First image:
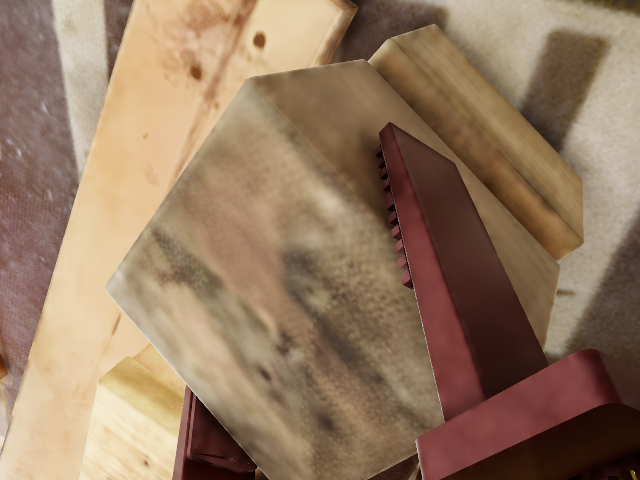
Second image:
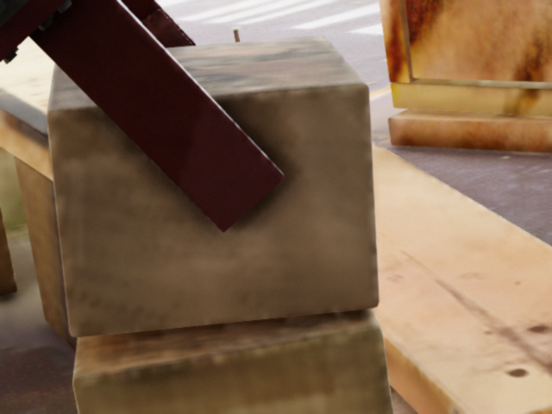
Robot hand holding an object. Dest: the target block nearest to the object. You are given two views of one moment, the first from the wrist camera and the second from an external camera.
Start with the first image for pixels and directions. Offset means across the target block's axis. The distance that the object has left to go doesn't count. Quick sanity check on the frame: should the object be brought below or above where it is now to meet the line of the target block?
Above
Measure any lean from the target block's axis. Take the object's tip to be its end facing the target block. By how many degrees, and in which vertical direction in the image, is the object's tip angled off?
3° down
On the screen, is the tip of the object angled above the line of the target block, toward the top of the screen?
No
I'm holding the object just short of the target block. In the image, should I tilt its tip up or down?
Up
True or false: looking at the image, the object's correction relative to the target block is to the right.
True
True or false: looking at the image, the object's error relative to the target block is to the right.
False
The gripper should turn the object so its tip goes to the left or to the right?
So the tip goes to the left.
